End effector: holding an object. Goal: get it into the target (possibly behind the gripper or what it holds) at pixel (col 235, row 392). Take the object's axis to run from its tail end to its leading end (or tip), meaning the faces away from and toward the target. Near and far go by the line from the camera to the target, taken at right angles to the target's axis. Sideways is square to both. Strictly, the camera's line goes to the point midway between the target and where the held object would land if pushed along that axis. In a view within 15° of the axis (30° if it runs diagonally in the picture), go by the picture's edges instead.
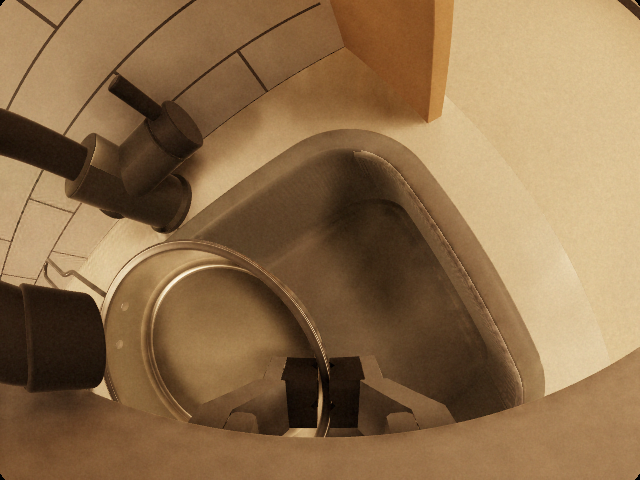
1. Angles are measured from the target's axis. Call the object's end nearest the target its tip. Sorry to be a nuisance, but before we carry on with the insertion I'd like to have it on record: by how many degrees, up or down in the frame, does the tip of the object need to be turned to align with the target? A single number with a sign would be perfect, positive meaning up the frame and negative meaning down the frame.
-9.3°
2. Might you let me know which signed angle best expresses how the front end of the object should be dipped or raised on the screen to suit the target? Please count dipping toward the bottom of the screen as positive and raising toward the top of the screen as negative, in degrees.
+9.3°
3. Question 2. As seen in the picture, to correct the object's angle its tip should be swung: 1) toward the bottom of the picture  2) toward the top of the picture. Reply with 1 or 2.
1
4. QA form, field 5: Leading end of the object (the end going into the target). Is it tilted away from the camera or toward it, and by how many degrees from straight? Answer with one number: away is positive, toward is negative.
6.8°
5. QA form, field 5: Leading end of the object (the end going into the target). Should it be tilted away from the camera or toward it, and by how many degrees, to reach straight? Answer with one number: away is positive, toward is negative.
-6.8°
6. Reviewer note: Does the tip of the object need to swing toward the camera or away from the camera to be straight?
The tip needs to swing 6.8° toward the camera.
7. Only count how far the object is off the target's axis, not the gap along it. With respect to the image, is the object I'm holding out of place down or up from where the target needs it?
up
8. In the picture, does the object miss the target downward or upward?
It misses upward in the picture.
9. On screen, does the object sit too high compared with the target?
Yes
